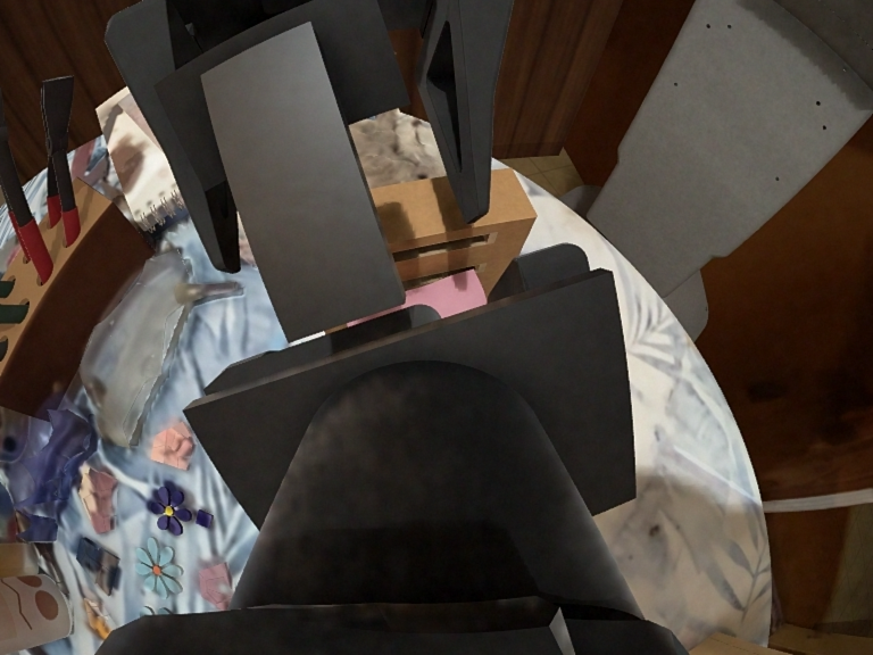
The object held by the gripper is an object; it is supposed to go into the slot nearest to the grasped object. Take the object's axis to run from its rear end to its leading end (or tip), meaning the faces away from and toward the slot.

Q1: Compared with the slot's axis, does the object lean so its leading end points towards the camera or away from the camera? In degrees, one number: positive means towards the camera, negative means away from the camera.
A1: 0
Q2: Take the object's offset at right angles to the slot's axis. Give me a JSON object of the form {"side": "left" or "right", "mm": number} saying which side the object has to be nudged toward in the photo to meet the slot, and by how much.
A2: {"side": "right", "mm": 2}
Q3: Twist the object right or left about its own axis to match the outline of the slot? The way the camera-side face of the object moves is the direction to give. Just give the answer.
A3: Right
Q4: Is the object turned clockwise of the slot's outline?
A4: No.
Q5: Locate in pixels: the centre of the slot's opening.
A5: x=409, y=283
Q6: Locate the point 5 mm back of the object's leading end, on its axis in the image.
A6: x=410, y=299
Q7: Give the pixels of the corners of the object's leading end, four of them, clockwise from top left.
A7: x=344, y=311, x=473, y=268, x=473, y=271, x=346, y=313
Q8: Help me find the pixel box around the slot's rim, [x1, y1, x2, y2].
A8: [336, 264, 479, 304]
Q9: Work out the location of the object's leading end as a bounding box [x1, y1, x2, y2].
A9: [344, 268, 473, 313]
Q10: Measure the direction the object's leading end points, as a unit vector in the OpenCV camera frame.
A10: [-0.27, -0.90, 0.34]
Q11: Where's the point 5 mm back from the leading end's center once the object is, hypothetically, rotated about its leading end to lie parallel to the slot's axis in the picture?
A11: x=410, y=299
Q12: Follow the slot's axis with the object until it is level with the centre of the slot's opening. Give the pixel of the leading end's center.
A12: x=405, y=283
